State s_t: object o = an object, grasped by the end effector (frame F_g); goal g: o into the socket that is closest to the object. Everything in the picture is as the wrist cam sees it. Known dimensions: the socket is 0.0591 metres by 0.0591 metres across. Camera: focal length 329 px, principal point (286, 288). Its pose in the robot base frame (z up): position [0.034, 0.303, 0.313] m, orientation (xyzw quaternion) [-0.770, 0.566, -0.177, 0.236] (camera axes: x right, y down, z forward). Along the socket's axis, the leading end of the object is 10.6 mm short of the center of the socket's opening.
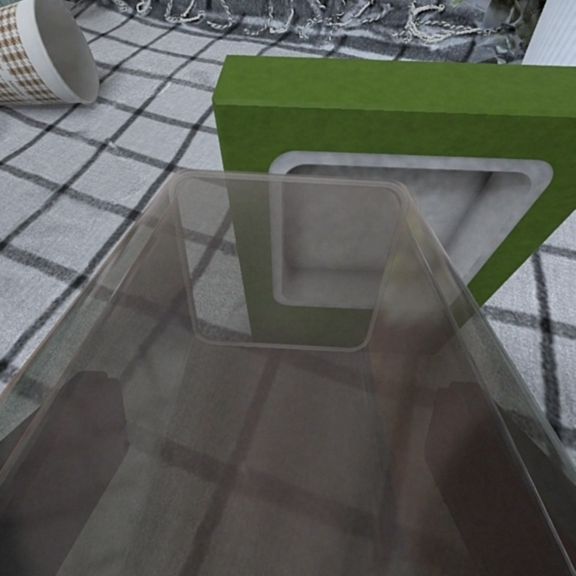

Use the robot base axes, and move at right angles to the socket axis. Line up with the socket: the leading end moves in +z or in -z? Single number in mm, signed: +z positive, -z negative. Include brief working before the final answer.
Move right ≈ 27.6 mm, along [0.25, -0.96, 0.15]
Move away from the camera ≈ 4.6 mm, along [0.04, -0.14, -0.99]
z: 27.6 × 0.15 + 4.6 × -0.99 = -0.4 mm
Answer: -0.4

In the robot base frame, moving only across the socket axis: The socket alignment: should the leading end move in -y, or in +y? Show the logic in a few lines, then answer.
Move right ≈ 27.6 mm, along [0.25, -0.96, 0.15]
Move away from the camera ≈ 4.6 mm, along [0.04, -0.14, -0.99]
y: 27.6 × -0.96 + 4.6 × -0.14 = -27.1 mm
Answer: -y

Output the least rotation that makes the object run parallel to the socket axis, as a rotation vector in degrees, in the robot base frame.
[5, -18, -1]

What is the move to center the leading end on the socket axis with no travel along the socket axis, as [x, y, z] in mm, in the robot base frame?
[7.1, -27.1, -0.4]

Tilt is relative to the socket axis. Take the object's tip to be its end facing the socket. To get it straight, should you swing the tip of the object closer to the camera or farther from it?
closer

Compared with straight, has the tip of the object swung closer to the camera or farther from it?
farther

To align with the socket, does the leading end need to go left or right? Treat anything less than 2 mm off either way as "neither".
right

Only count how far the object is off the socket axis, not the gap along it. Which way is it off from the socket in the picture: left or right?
Left

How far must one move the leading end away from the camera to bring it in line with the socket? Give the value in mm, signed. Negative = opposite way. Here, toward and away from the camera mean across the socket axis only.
4.6

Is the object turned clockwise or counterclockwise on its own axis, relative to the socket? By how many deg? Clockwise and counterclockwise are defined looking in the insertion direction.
1° clockwise

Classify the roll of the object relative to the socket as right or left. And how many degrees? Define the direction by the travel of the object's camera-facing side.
1° right

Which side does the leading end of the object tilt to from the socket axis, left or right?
left

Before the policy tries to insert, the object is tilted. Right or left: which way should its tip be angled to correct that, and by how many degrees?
Right, 3 degrees
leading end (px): (285, 276)
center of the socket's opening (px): (379, 252)
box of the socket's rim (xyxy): [281, 162, 543, 307]
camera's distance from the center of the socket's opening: 10.4 cm
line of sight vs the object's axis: 35°
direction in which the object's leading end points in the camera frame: [0.03, -0.60, 0.80]
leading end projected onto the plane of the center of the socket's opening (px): (286, 248)
